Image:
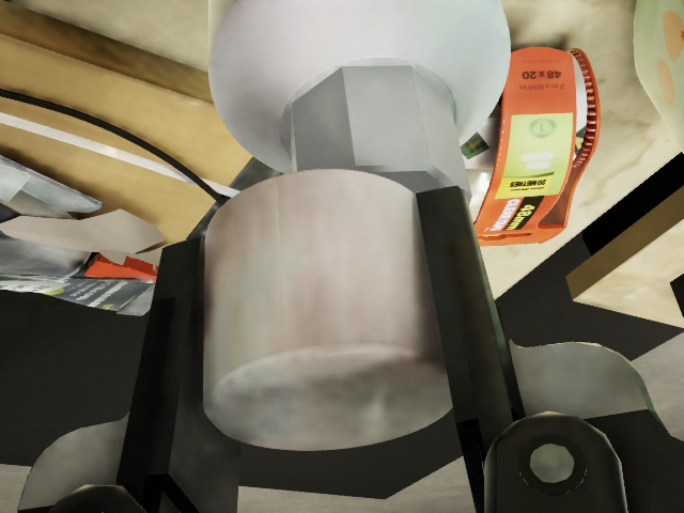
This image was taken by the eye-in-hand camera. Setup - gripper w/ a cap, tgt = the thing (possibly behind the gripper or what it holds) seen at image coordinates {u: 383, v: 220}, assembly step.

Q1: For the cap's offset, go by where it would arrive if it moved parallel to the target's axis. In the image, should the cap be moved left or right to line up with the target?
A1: Right
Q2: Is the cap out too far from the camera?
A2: No
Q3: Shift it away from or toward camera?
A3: Away
